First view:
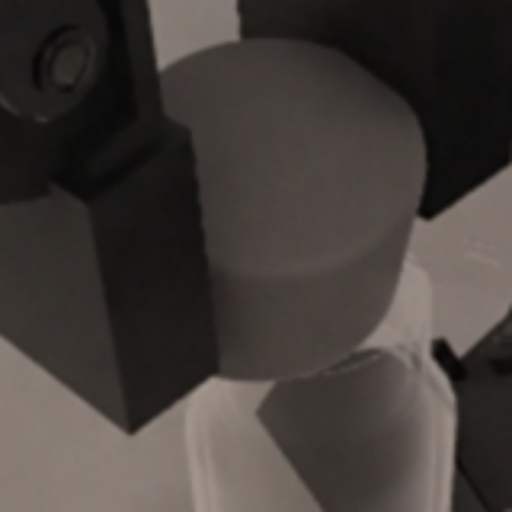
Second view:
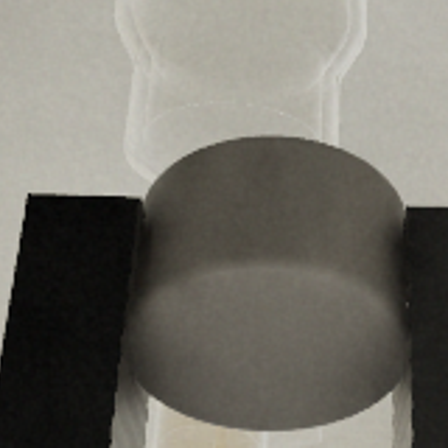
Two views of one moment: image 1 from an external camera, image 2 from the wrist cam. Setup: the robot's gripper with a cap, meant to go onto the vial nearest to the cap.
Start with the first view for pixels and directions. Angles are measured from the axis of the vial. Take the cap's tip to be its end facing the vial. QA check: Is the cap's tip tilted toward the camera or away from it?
The tip is tilted 9° away from the camera.
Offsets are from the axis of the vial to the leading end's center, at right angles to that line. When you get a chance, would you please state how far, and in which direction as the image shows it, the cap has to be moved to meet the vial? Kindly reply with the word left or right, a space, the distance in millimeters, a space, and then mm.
right 4.1 mm
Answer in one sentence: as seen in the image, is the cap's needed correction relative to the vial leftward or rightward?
Its needed correction is rightward.
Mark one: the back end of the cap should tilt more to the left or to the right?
left
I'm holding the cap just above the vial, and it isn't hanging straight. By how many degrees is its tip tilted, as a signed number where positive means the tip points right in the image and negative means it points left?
-8°
